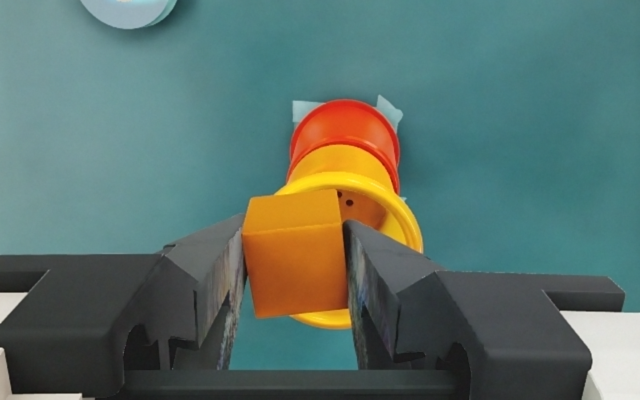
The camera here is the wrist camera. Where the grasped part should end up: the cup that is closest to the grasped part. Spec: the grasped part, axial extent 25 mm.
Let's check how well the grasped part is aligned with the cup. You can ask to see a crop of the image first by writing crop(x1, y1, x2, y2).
crop(180, 10, 560, 390)
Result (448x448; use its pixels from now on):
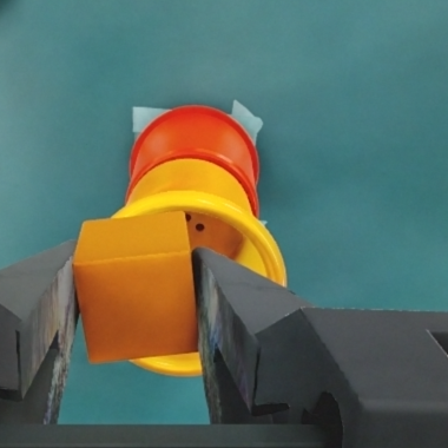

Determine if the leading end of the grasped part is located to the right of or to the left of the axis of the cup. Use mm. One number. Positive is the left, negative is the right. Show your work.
Leading end at (139, 261), cup at (183, 292)
Gap along the axis ≈ 21.4 mm
Pushed straight in, it lands at (147, 229)
Its miss has a component of 44.5 px to the left
Scale that way ≈ 3.5 px/mm
Offset = 44.5 / 3.5 = 12.7 mm
Answer: 12.7

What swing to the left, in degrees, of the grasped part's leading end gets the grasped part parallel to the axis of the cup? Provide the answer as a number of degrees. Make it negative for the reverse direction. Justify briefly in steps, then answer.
Leading end at (139, 261)
20 mm back along its center line: (138, 299)
If it were straight, that would be at (130, 299)
The difference has a component of 7.6 px to the right
At about 4.58 px/mm, that's 7.6 / 4.58 = 1.7 mm
Its rear end leans asin(1.7 / 20) = 5° that way, so its leading end points to the left
Answer: -5

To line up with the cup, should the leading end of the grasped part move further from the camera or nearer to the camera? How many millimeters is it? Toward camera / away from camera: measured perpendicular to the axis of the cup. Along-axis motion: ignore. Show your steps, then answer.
Leading end at (139, 261), cup at (183, 292)
Gap along the axis ≈ 21.4 mm
Pushed straight in, it lands at (147, 229)
Its miss has a component of 57.4 px nearer to the camera
Scale that way ≈ 3.19 px/mm
Offset = 57.4 / 3.19 = 18.0 mm
Answer: further, 18.0 mm
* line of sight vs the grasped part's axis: 25°
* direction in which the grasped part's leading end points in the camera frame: [-0.02, -0.36, 0.93]
